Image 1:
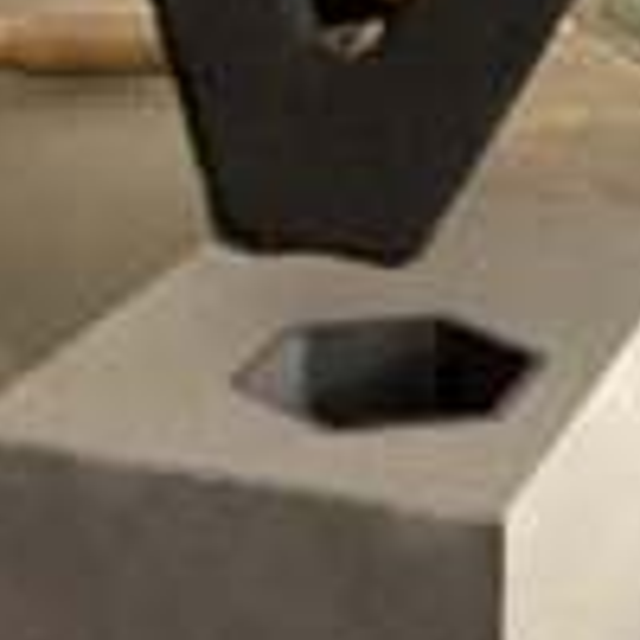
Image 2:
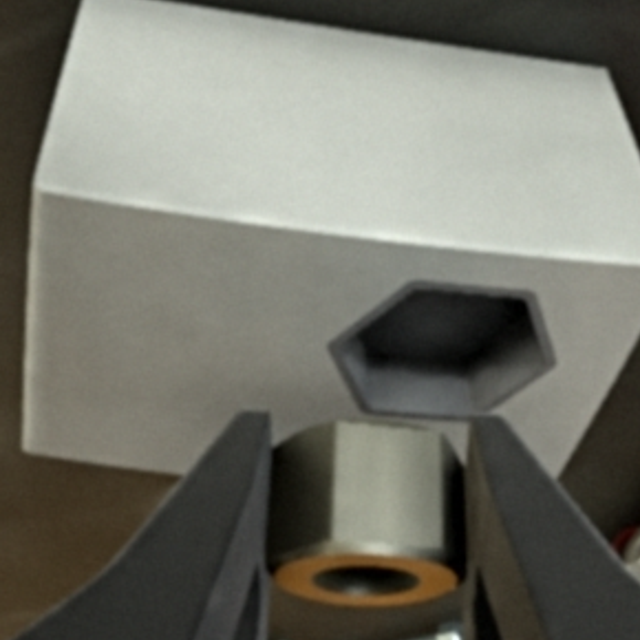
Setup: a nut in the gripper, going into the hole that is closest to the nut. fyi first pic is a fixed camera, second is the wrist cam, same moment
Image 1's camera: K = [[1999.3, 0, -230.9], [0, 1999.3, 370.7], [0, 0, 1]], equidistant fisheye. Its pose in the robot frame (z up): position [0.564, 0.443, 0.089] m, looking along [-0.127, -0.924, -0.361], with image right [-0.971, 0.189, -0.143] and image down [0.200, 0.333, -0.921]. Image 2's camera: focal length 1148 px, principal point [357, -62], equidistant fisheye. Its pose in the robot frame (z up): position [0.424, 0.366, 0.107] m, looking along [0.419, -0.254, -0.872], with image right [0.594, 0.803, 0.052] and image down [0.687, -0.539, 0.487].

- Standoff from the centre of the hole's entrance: 0.83 cm
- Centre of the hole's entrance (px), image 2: [444, 356]
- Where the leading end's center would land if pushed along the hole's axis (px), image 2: [363, 388]
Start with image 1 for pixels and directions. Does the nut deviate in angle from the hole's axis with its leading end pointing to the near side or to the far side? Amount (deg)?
6 degrees to the near side
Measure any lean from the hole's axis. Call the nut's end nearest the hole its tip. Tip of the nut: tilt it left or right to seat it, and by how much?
Left by 11°
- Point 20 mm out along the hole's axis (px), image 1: [379, 100]
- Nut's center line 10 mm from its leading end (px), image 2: [366, 549]
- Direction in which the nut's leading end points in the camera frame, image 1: [0.29, 0.94, 0.20]
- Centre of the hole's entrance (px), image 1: [390, 369]
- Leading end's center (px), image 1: [343, 222]
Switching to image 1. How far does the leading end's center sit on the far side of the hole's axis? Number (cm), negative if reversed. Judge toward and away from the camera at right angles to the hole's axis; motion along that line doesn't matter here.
0.87
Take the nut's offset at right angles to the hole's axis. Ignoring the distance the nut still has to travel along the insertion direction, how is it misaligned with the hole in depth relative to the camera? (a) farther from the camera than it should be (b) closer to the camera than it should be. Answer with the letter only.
a
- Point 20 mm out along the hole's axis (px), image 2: [468, 524]
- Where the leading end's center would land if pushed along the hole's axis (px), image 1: [348, 326]
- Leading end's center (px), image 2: [368, 454]
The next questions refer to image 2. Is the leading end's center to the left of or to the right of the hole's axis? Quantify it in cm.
0.84 cm left
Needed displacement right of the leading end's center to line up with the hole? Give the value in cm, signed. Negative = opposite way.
0.84
